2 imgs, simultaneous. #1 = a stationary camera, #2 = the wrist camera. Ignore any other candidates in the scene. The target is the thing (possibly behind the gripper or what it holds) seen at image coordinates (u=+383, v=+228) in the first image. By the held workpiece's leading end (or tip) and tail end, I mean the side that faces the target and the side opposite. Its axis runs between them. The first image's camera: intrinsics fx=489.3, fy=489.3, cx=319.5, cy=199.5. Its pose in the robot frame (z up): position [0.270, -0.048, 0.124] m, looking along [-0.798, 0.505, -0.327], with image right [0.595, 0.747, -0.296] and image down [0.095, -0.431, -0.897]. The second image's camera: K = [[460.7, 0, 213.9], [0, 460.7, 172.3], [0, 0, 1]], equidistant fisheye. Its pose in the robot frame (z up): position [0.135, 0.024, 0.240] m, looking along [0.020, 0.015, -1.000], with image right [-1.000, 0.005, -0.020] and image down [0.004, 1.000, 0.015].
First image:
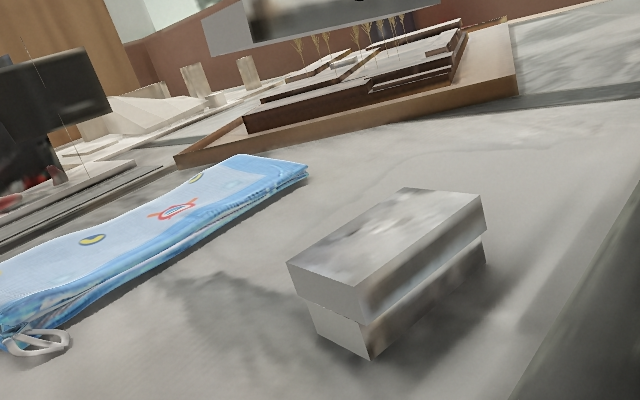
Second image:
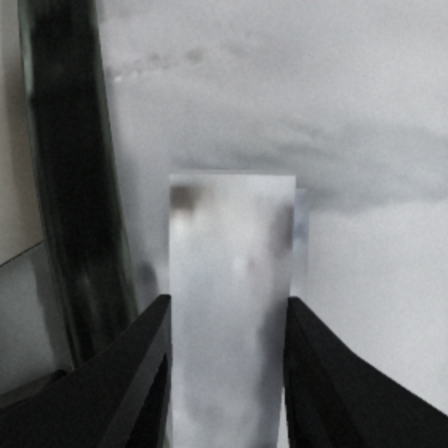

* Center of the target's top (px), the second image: [258, 275]
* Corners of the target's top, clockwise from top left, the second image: [207, 189], [310, 189], [305, 351], [208, 353]
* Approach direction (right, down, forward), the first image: [0.30, 0.90, 0.33]
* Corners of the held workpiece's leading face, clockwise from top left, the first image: [211, 57], [253, 43], [440, 3], [385, 18]

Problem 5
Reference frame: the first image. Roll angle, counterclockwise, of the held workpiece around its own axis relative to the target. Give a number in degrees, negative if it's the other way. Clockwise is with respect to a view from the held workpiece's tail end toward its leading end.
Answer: -1
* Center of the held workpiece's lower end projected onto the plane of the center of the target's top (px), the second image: [226, 255]
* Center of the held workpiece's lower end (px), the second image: [228, 316]
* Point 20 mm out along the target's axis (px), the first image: [371, 186]
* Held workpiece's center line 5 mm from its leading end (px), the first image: [328, 13]

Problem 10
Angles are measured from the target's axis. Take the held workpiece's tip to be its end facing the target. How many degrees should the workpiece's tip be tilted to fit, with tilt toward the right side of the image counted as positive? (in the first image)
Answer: 4°
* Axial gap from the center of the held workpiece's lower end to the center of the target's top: 85 mm
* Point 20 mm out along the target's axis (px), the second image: [262, 286]
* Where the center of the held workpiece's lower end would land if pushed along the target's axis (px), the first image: [393, 243]

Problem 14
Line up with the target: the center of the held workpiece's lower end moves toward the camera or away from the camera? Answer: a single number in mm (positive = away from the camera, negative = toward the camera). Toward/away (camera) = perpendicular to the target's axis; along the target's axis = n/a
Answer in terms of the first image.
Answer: 17
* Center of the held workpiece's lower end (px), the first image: [332, 28]
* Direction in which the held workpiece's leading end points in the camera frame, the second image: [0.02, -0.10, 0.99]

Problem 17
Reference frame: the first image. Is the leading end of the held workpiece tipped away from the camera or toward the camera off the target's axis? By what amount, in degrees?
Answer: 3° toward

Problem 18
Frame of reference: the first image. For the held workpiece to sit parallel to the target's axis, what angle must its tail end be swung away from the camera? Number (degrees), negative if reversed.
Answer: -3

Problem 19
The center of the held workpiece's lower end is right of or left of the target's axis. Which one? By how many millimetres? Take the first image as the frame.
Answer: 2 mm right
